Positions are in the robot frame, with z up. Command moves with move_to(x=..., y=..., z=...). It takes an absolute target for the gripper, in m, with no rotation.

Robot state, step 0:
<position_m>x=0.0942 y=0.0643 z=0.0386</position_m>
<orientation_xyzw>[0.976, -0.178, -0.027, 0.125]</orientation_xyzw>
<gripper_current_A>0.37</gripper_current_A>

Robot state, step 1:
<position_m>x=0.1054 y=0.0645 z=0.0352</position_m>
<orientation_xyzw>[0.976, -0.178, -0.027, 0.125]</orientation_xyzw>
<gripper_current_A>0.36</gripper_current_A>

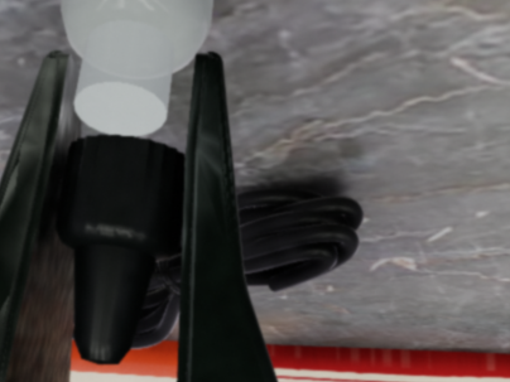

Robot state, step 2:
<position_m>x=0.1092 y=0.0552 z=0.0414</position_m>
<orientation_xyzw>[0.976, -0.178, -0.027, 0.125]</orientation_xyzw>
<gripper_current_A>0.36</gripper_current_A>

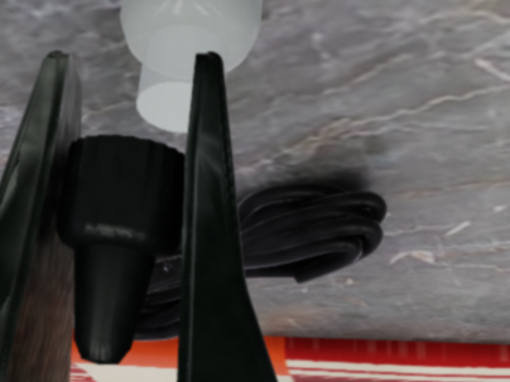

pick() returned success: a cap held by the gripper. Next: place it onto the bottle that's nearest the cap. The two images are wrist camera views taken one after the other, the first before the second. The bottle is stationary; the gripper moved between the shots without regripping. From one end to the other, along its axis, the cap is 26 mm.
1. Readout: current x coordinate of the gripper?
0.1092

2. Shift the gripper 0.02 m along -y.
move_to(x=0.1092, y=0.0352, z=0.0414)
